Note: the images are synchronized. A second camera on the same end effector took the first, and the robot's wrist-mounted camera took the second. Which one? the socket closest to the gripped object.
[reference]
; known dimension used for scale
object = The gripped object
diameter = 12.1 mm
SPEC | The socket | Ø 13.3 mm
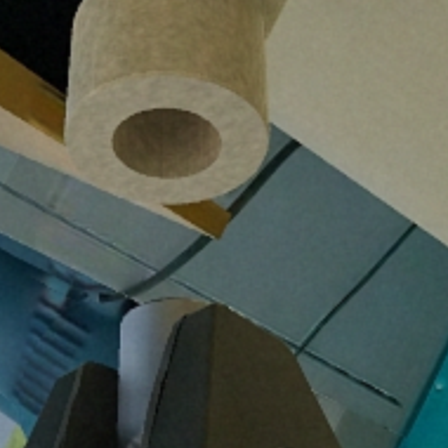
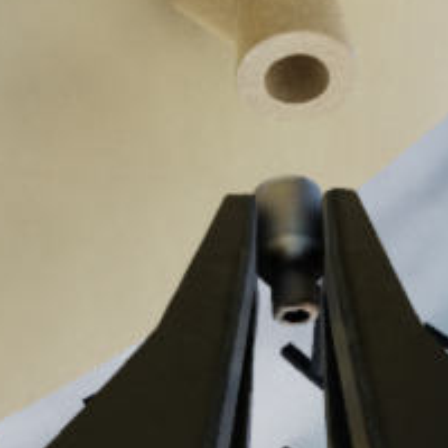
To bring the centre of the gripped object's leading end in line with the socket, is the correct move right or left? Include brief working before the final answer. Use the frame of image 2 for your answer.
Leading end at (286, 195), socket at (296, 79)
Gap along the axis ≈ 26.9 mm
Pushed straight in, it lands at (277, 88)
Its miss has a component of 19.8 px left
Scale that way ≈ 5.06 px/mm
Offset = 19.8 / 5.06 = 3.9 mm
So: right
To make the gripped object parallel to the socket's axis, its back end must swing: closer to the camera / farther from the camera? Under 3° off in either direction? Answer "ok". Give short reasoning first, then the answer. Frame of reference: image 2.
If it were straight, the gripped object would be seen about 52° from end-on
It's seen about 52° from end-on
Its back end leans 52 - 52 = 0°
So: ok
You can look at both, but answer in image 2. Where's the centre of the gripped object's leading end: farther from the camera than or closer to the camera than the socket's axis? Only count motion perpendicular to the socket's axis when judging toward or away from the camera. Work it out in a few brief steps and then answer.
Image 2: leading end at (286, 195), socket at (296, 79)
Image 1: leading end at (178, 322), socket at (166, 144)
Let g be the gap along the axis, d the offset away from image 2's camera, and s the offset to the right in image 2
s ≈ -3.9 mm
In image 2 it looks 19.3 mm out along the axis: 0.67 g + 0.74 d + 0.02 s = 19.3
In image 1 it looks 18.3 mm out along the axis: 0.78 g - 0.44 d + 0.45 s = 18.3
Solving: g = 26.8 mm, d = 1.9 mm
So: farther
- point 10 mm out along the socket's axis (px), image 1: (165, 212)
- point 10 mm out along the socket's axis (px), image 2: (301, 115)
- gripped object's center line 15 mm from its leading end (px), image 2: (292, 269)
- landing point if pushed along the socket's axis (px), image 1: (179, 122)
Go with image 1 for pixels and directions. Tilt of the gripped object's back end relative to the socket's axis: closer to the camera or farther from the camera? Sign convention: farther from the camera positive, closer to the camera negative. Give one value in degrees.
0
